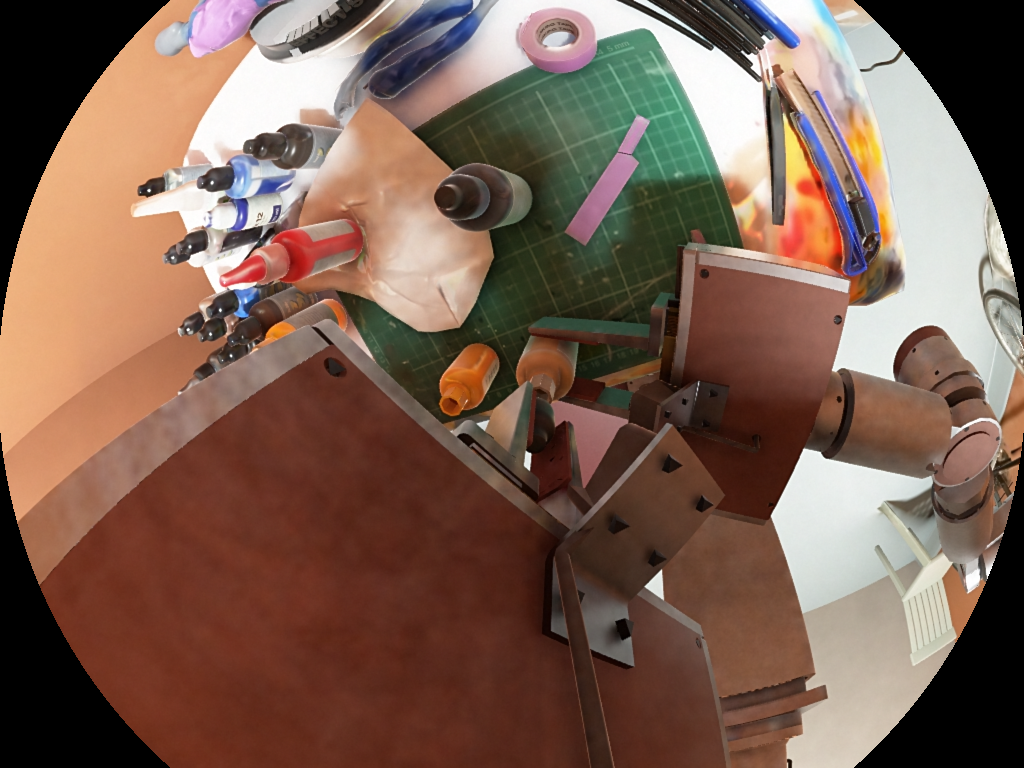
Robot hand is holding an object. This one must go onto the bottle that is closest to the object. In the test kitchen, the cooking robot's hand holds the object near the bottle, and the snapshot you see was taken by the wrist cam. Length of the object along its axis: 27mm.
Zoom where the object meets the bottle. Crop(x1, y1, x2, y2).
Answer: crop(490, 350, 600, 460)
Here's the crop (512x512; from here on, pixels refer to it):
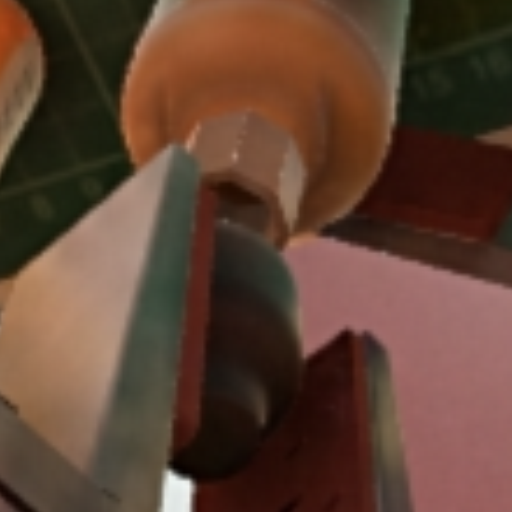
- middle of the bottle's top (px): x=224, y=227
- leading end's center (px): x=204, y=303
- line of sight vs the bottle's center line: 32.3°
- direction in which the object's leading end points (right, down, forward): [0.05, -0.36, 0.93]
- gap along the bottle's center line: 15.8 mm
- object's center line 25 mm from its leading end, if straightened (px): x=160, y=455
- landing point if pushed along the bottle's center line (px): x=226, y=224

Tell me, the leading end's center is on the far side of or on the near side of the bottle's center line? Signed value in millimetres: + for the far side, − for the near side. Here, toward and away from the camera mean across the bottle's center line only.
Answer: -0.4

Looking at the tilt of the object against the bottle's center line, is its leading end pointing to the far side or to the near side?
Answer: far side

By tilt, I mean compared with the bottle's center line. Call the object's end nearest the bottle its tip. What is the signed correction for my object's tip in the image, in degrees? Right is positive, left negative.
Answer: 7.2°

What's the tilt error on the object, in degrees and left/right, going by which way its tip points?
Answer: 7.2° left
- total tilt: 12.2°
